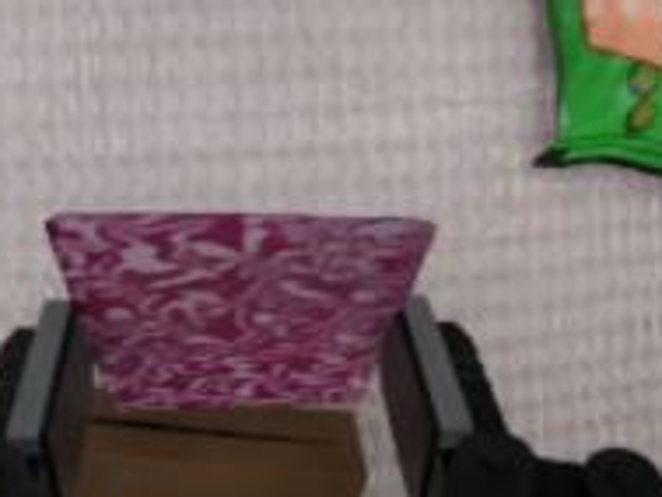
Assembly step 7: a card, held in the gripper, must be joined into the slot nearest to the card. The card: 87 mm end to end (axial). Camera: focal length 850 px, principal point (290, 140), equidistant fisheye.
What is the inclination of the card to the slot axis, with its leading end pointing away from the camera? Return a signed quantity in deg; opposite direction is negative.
29
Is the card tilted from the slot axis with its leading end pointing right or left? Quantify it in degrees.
Right, 5°
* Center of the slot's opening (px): (195, 430)
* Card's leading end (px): (238, 407)
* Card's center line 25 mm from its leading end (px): (238, 370)
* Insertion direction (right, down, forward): [-0.20, 0.88, 0.42]
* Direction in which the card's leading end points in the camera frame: [-0.06, 0.59, 0.81]
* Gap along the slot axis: 10.0 mm
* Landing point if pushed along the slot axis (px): (231, 436)
